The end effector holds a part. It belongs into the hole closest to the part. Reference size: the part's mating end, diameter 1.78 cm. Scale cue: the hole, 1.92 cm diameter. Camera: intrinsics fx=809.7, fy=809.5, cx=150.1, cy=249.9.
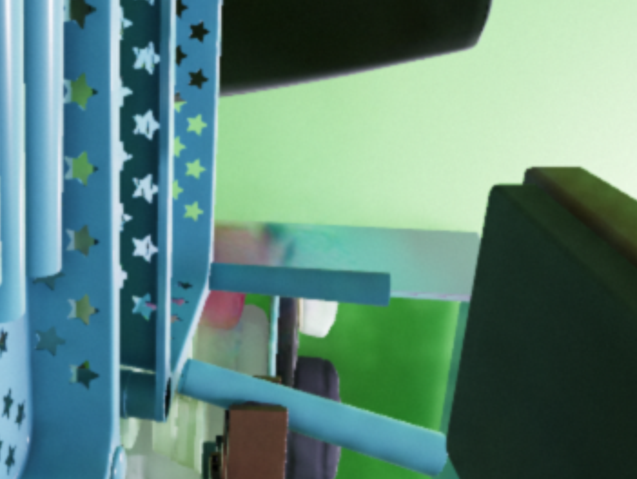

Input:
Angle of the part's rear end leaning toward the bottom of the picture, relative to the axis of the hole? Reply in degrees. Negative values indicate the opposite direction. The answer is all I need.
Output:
11
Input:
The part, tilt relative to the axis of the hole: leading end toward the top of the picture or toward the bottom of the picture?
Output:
up
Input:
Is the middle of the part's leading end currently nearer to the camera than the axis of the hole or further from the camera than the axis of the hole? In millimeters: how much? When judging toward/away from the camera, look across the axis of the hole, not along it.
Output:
Unclear from this view: probably between 5 mm nearer and 20 mm further. A closer look or another angle would help.
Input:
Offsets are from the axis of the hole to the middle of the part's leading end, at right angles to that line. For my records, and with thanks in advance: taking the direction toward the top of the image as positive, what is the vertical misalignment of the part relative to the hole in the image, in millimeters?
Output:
+12 mm
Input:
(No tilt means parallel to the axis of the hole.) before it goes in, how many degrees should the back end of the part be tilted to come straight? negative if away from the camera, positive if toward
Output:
+17°
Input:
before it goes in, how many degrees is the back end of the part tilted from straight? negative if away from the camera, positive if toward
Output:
-17°
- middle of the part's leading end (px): (181, 374)
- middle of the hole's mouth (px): (168, 398)
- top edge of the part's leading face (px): (187, 357)
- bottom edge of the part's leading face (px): (176, 392)
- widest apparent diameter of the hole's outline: 42 px
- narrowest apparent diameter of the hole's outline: 6 px
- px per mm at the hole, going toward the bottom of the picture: 2.2
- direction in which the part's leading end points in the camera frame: [-0.95, -0.31, -0.08]
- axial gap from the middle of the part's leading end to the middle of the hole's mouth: 5 mm
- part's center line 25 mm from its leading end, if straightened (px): (234, 380)
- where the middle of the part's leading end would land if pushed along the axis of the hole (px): (170, 373)
